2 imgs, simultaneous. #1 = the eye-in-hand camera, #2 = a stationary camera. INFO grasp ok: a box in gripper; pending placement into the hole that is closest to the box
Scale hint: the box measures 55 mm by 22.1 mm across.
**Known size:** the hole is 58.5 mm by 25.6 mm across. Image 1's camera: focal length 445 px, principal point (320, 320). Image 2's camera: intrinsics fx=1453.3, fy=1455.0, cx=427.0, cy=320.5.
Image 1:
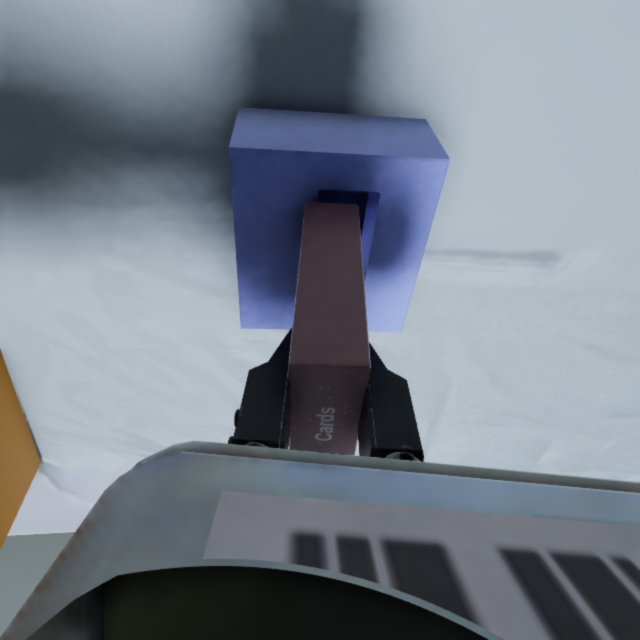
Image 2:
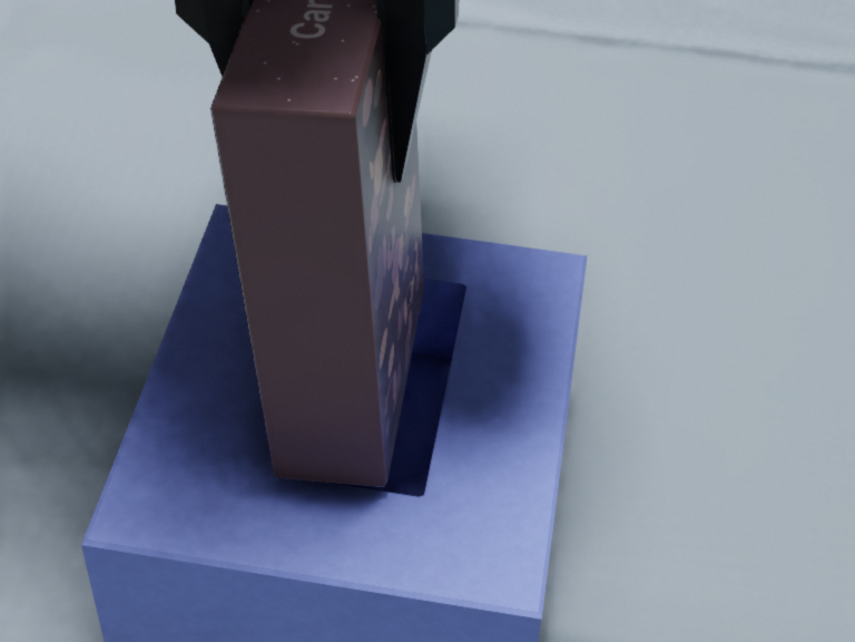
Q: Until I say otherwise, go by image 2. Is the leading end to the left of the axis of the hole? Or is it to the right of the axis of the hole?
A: Left
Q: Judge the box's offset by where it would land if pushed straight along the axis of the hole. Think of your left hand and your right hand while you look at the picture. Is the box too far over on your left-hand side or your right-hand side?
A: It's too far over on the left-hand side.
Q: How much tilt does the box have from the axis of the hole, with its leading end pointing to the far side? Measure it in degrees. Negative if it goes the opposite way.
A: -1
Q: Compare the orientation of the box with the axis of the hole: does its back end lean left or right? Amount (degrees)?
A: 4 degrees left
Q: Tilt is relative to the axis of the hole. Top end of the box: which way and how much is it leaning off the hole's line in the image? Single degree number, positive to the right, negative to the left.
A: -4°
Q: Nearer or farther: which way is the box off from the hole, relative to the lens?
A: Nearer
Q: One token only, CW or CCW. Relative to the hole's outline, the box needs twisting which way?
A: CW
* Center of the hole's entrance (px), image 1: (342, 250)
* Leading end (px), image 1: (328, 257)
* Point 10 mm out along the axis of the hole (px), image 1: (343, 263)
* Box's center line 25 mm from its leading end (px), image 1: (327, 292)
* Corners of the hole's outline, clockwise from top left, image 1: (318, 189), (380, 192), (361, 300), (309, 299)
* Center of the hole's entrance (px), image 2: (385, 374)
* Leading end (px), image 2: (353, 377)
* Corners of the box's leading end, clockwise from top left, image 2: (324, 280), (424, 287), (386, 489), (273, 479)
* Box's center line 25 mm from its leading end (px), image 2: (344, 290)
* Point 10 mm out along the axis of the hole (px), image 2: (386, 342)
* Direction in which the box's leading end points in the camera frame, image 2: [0.03, 0.70, 0.72]
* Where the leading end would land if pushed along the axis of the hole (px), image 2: (353, 382)
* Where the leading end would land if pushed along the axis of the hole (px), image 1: (328, 255)
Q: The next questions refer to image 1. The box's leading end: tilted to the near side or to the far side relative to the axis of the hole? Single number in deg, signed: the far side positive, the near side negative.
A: +1
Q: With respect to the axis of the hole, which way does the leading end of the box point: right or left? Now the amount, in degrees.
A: 4 degrees right
